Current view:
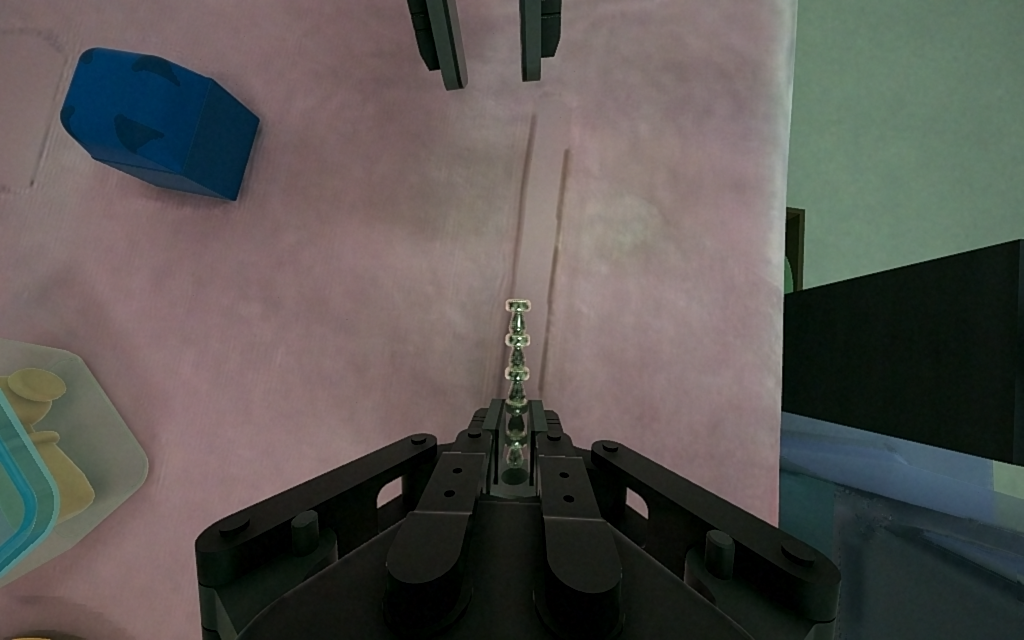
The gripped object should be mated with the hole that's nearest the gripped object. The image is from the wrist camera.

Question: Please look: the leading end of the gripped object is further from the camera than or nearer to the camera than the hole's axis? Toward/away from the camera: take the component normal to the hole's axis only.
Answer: further
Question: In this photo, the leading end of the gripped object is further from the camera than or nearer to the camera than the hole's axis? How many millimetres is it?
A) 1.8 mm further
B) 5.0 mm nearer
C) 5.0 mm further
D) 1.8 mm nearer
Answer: C
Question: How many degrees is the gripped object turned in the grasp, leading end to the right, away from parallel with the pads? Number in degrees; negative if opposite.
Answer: 0
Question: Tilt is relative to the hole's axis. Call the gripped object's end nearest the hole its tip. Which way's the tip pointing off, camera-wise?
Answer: Toward the camera.
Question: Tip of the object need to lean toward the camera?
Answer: No
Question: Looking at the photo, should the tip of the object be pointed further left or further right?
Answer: It should be pointed further right.
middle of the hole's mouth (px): (514, 476)
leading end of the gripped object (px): (514, 465)
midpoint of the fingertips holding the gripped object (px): (516, 424)
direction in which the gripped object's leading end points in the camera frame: [-0.02, 0.99, 0.10]
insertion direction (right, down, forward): [0.07, 0.99, 0.15]
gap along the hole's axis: 2.2 mm
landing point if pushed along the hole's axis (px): (515, 469)
